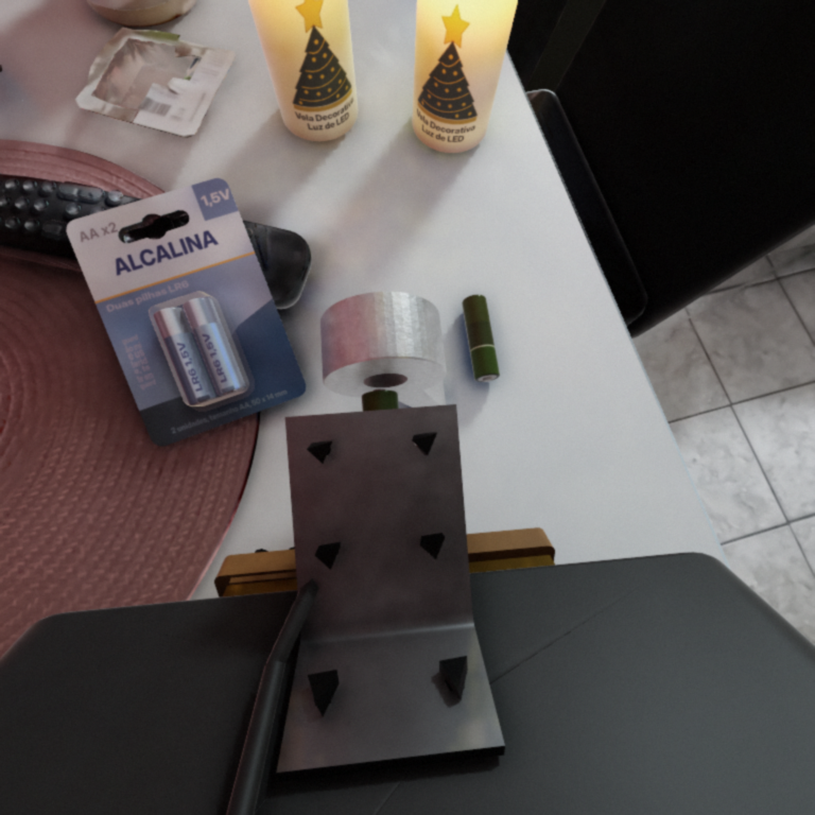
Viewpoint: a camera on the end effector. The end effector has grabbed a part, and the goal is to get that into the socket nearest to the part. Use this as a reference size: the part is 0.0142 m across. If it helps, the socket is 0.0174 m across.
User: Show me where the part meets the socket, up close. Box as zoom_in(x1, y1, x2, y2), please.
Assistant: zoom_in(340, 340, 450, 450)
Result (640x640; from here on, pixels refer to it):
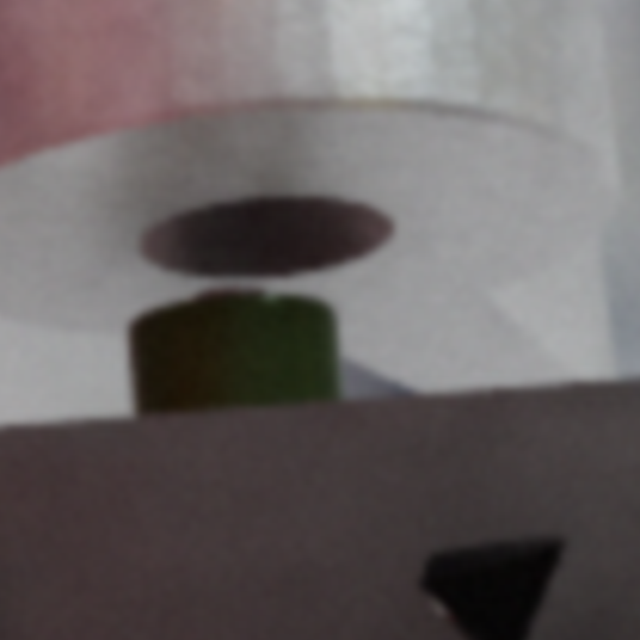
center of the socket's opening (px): (266, 239)
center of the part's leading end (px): (230, 292)
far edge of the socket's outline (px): (268, 277)
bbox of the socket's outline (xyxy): [139, 196, 393, 278]
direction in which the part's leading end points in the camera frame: [-0.09, -0.98, 0.15]
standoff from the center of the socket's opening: 3.5 mm
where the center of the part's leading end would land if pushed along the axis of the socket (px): (226, 243)
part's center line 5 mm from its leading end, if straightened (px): (235, 364)
